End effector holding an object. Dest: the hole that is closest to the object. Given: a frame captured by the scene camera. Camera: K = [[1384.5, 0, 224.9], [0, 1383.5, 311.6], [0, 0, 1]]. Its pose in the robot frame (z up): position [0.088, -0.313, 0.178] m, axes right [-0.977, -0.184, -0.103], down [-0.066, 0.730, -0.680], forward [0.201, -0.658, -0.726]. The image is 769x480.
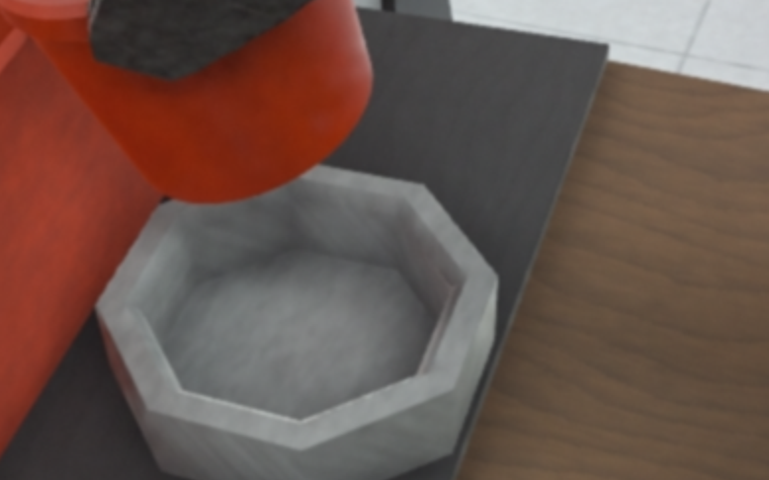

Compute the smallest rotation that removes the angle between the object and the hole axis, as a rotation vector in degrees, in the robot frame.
[4, -16, 0]
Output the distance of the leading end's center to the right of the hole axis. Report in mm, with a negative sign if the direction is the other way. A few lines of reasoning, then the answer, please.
Leading end at (252,112), hole at (293,290)
Gap along the axis ≈ 33.7 mm
Pushed straight in, it lands at (273,295)
Its miss has a component of 20.8 px left
Scale that way ≈ 6.92 px/mm
Offset = 20.8 / 6.92 = 3.0 mm
So: -3.0
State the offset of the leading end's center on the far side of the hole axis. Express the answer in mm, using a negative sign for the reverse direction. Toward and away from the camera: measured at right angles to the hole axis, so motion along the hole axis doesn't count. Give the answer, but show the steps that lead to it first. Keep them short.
Leading end at (252,112), hole at (293,290)
Gap along the axis ≈ 33.7 mm
Pushed straight in, it lands at (273,295)
Its miss has a component of 2.6 px to the near side
Scale that way ≈ 4.97 px/mm
Offset = 2.6 / 4.97 = 0.5 mm
So: -0.5
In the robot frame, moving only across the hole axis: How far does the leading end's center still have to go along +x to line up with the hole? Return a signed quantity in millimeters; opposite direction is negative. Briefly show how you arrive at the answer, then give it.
Move right ≈ 3.0 mm, along [-0.97, -0.23, 0.00]
Move to the far side ≈ 0.5 mm, along [0.23, -0.97, 0.00]
x: 3.0 × -0.97 + 0.5 × 0.23 = -2.8 mm
So: -2.8
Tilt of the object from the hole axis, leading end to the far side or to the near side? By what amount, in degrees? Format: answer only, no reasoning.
0 degrees
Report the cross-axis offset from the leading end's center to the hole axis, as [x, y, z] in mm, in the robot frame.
[-2.8, -1.2, 0.0]
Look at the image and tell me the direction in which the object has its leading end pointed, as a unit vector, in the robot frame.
[-0.28, -0.07, -0.96]
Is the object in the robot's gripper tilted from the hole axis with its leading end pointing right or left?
right
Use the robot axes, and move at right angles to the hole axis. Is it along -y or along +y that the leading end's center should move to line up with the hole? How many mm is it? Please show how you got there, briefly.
Move right ≈ 3.0 mm, along [-0.97, -0.23, 0.00]
Move to the far side ≈ 0.5 mm, along [0.23, -0.97, 0.00]
y: 3.0 × -0.23 + 0.5 × -0.97 = -1.2 mm
So: -y, 1.2 mm
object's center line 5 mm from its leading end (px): (237,83)
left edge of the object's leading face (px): (137,153)
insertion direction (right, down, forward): [0.10, 0.68, 0.73]
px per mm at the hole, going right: 6.9
